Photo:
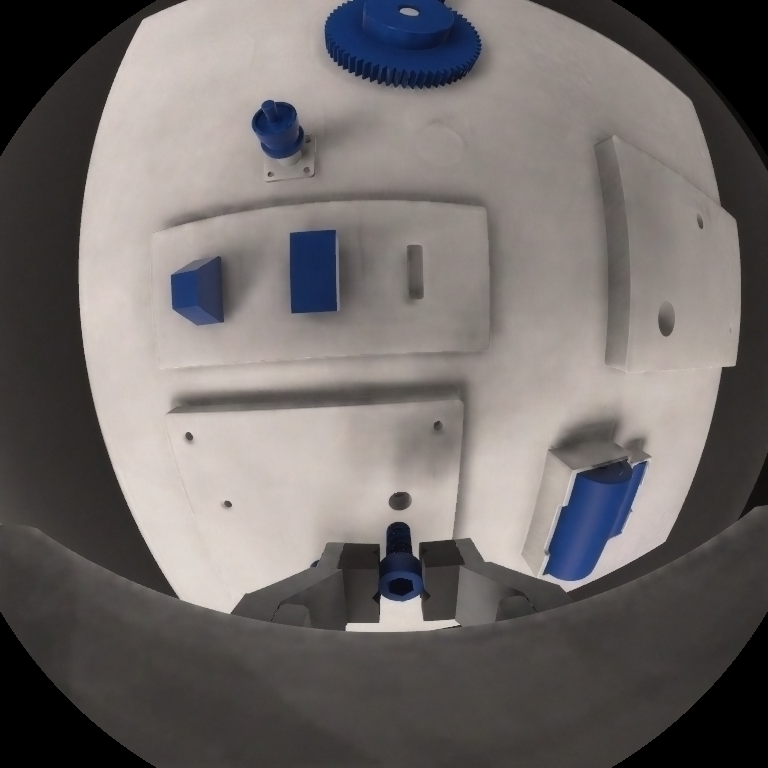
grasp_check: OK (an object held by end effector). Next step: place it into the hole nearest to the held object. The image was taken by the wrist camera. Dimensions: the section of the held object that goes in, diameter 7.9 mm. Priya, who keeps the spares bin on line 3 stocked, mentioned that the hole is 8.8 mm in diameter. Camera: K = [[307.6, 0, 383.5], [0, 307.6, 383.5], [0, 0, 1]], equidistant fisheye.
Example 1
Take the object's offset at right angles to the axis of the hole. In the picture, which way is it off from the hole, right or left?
left
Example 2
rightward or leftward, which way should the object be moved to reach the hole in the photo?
rightward
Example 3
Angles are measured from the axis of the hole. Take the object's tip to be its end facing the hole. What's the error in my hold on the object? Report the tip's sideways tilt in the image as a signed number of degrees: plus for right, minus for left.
5°
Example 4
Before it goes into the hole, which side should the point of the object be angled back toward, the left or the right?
It should be angled back toward the left.
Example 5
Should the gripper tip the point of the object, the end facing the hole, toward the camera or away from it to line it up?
Toward the camera
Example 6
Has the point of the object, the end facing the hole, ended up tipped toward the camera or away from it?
Away from it
